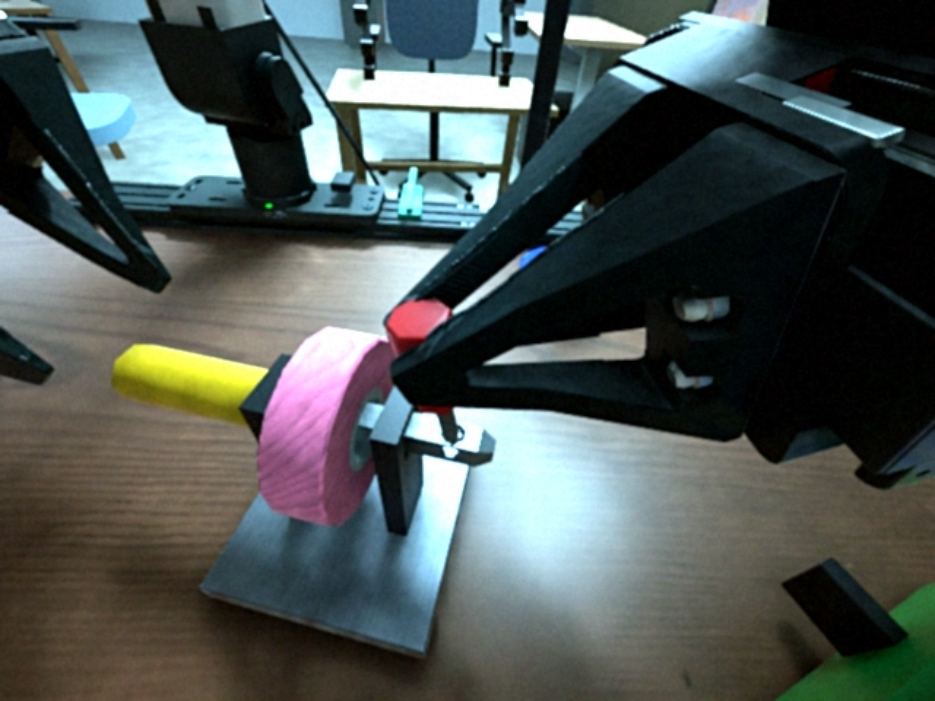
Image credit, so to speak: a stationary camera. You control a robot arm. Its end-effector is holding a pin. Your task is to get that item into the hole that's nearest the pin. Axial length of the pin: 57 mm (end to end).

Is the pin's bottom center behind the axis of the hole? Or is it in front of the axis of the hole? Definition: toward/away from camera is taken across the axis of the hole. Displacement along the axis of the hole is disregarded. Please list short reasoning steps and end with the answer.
Bottom at [453, 442], hole at [453, 433]
Gap along the axis ≈ 7.8 mm
Pushed straight in, it lands at [452, 454]
Its miss has a component of 21.5 px toward the viewer
Scale that way ≈ 2.43 px/mm
Offset = 21.5 / 2.43 = 8.8 mm
Final answer: In front

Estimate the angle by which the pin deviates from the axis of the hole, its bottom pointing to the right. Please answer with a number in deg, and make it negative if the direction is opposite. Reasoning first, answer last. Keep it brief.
Bottom at [453, 442]
50 mm back along its center line: [424, 337]
If it were straight, that would be at [461, 333]
The difference has a component of 37.3 px to the left
At about 4.05 px/mm, that's 37.3 / 4.05 = 9.2 mm
Its back end leans asin(9.2 / 50) = 11° that way, so its bottom points to the right
Final answer: +11

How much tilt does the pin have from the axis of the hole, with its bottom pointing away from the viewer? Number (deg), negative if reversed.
+2

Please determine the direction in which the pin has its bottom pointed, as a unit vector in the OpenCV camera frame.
[0.12, 0.69, 0.72]
